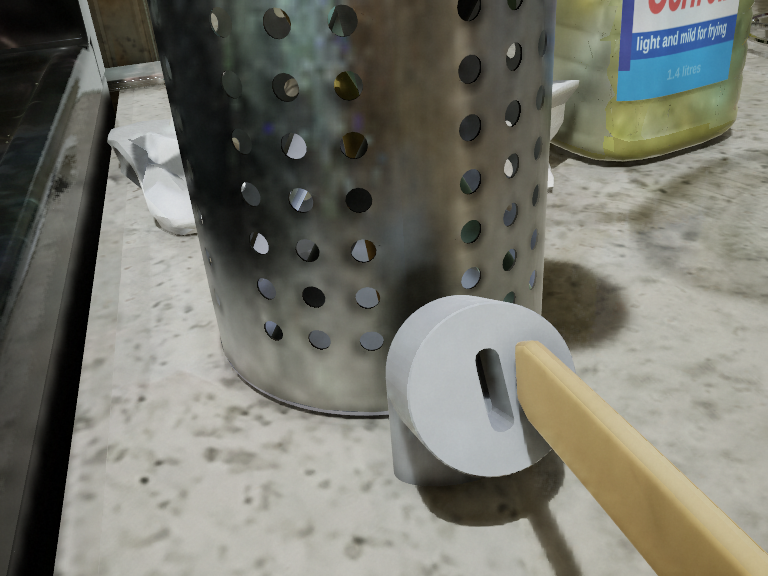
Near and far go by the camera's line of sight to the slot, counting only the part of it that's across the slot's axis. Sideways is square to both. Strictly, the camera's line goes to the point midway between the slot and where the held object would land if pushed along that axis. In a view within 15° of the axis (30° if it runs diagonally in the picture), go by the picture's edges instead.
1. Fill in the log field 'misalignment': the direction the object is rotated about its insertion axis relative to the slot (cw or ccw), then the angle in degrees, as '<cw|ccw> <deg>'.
cw 8
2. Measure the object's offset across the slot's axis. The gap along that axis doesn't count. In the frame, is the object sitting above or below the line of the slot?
Above
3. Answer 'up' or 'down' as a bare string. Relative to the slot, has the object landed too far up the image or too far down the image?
up
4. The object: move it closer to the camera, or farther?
Closer
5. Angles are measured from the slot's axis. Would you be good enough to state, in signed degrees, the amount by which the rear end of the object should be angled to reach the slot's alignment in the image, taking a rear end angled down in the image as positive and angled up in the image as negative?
-10°
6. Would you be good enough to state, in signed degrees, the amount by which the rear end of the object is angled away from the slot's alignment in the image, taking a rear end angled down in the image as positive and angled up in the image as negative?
+10°
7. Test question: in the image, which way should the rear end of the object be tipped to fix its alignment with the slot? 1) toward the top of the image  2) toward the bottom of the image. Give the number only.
1
